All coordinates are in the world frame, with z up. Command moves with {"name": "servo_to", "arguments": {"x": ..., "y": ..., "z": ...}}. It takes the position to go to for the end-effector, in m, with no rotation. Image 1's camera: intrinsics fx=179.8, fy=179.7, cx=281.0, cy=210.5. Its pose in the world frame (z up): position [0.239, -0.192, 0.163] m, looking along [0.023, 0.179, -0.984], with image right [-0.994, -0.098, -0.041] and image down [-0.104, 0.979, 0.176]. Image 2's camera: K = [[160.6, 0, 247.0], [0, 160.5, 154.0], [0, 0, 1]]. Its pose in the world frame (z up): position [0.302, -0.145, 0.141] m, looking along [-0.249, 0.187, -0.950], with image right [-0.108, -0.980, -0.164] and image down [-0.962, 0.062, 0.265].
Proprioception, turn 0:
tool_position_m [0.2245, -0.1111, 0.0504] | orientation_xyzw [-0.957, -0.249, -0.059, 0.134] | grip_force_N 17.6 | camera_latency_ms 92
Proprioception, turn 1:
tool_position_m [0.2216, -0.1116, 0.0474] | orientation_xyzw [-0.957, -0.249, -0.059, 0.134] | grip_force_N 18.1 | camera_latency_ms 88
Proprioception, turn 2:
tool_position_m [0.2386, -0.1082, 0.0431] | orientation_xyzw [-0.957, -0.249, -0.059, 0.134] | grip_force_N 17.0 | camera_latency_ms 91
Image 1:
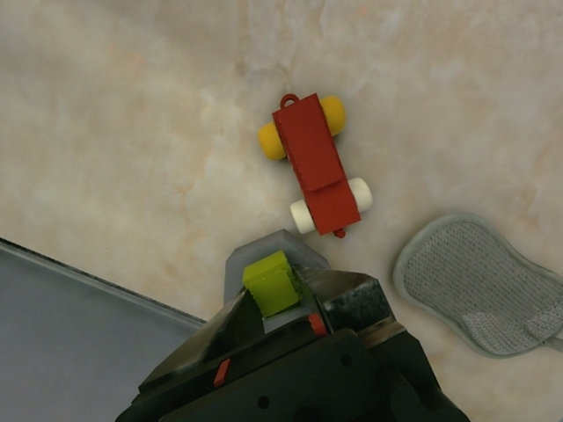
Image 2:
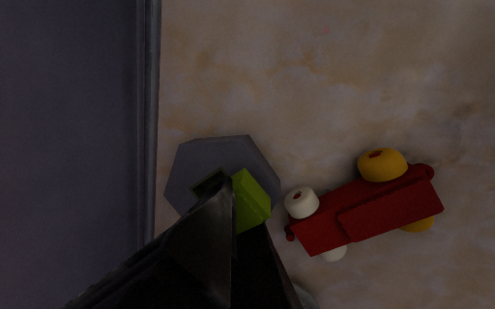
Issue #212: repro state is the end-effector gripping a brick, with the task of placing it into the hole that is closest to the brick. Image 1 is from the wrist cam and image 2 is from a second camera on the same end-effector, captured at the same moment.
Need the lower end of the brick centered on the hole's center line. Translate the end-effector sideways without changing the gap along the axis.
{"name": "servo_to", "arguments": {"x": 0.2336, "y": -0.0866, "z": 0.0431}}

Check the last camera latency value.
91 ms
